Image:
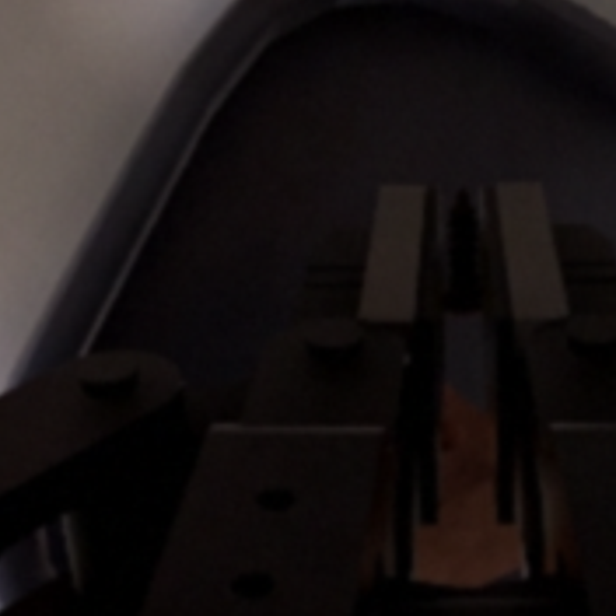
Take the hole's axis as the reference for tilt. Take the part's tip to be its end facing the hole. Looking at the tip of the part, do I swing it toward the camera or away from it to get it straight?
Away
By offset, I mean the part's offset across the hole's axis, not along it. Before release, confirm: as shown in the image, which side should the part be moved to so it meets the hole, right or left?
Left
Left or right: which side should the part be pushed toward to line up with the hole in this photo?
left
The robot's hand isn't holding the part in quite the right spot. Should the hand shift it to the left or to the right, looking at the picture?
It should shift it to the left.
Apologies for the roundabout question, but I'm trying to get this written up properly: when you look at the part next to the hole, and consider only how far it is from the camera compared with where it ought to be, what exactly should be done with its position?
Move it closer to the camera
